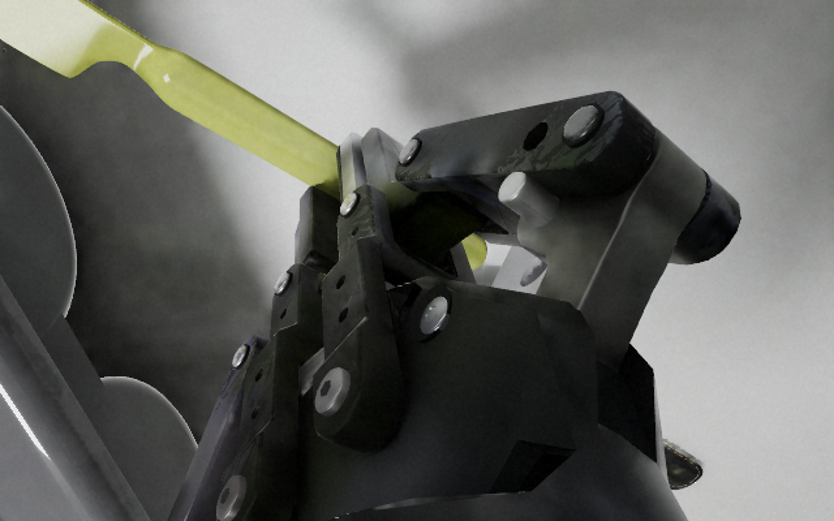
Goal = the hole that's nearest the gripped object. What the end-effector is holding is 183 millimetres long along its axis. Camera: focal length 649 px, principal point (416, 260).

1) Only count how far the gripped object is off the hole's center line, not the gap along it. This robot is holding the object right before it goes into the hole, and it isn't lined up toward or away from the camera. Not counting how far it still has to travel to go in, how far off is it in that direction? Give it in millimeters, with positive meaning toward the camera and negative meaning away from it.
-8.3 mm

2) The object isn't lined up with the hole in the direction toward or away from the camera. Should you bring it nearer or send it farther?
Nearer

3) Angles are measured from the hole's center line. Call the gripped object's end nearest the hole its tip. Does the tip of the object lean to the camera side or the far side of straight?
It leans to the far side, by 4°.

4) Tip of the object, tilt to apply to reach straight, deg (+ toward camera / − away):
4°

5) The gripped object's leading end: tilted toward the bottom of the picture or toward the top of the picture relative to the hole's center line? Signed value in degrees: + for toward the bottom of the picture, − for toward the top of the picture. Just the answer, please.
+1

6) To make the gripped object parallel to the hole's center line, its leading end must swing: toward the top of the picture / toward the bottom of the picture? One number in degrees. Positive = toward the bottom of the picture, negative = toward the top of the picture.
-1
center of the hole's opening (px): (536, 267)
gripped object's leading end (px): (479, 258)
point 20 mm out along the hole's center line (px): (487, 238)
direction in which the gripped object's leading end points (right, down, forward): [0.77, 0.43, 0.48]
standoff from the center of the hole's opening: 1.44 cm
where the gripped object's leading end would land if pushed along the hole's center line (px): (513, 278)
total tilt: 5°
